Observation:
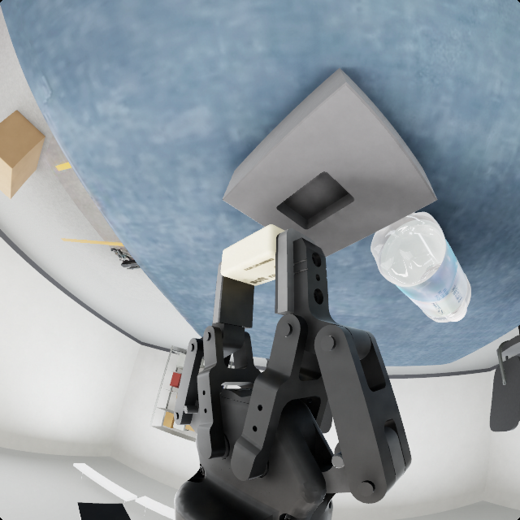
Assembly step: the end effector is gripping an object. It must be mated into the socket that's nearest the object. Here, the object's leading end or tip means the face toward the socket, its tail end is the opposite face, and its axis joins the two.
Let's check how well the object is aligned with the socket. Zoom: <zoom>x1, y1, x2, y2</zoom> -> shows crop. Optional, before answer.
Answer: <zoom>140, 100, 380, 340</zoom>
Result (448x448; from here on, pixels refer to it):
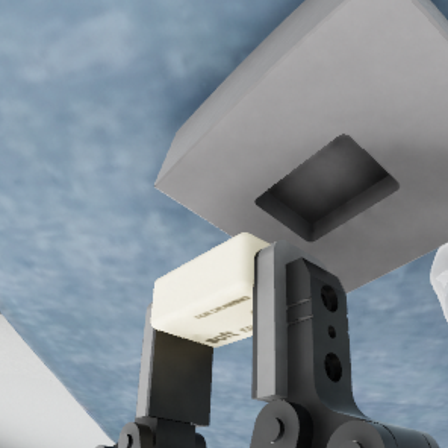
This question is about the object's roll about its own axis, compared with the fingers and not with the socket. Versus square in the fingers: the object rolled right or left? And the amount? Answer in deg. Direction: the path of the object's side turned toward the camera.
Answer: 0 deg
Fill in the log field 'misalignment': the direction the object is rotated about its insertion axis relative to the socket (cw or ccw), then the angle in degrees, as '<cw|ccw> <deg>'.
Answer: cw 5
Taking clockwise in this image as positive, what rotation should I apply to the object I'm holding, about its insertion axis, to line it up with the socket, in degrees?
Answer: -5°
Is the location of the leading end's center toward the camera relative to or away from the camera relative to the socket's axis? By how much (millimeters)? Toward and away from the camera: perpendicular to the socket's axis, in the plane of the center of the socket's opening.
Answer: Away, 5.1 mm
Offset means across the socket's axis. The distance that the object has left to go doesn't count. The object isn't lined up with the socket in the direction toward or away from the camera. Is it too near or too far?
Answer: Too far
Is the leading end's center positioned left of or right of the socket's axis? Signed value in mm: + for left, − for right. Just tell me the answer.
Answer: 25.6
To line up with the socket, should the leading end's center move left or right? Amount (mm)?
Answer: Right, 25.6 mm
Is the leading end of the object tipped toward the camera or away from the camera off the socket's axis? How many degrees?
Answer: Toward, 11 deg
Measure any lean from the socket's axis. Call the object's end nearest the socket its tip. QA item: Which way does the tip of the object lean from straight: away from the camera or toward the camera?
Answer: The tip leans 11° toward the camera.
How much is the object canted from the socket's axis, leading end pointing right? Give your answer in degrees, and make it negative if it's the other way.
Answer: -8
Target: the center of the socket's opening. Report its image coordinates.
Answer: (325, 193)
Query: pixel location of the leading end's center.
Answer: (229, 271)
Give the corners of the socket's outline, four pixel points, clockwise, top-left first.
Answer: (251, 202), (344, 131), (403, 187), (310, 244)
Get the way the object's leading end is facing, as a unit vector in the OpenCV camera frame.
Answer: [0.04, -0.91, 0.40]
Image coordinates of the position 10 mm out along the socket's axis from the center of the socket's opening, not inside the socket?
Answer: (324, 215)
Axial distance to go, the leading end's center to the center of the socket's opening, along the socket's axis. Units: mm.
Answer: 32.4 mm
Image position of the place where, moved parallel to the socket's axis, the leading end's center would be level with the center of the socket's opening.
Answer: (245, 194)
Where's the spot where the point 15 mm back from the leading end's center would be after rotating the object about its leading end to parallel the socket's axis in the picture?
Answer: (219, 315)
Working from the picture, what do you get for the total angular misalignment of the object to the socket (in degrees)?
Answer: 13 deg
